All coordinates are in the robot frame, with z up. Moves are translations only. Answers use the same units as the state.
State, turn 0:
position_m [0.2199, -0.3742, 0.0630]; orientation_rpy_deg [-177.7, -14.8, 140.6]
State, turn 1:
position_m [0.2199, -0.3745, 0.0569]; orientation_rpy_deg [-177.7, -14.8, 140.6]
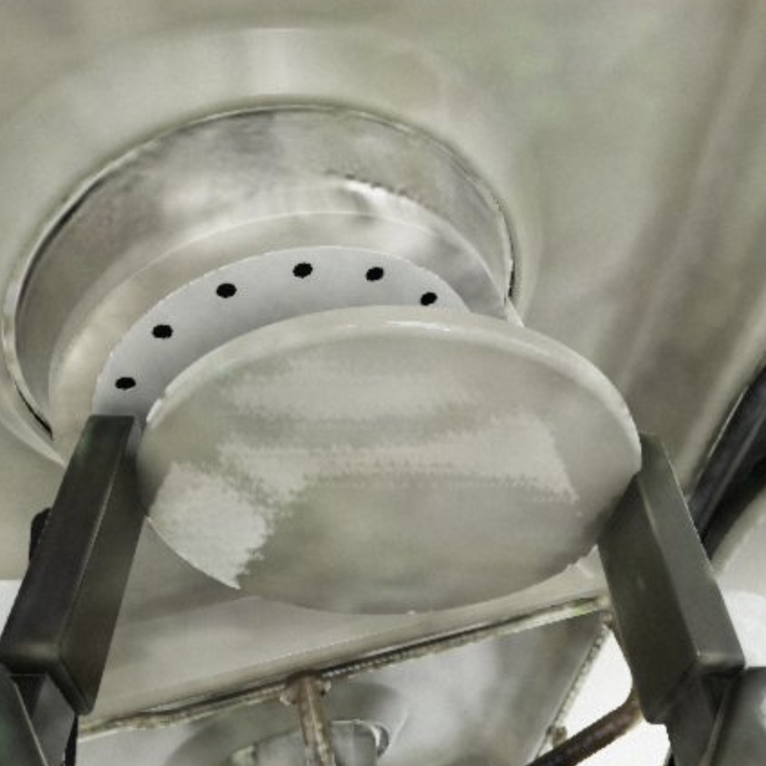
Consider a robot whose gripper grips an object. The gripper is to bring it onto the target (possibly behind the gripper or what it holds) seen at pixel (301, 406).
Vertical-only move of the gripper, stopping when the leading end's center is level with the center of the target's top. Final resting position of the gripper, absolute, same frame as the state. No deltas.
[0.2199, -0.3745, 0.0422]
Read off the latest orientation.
[-177.7, -14.8, 140.6]
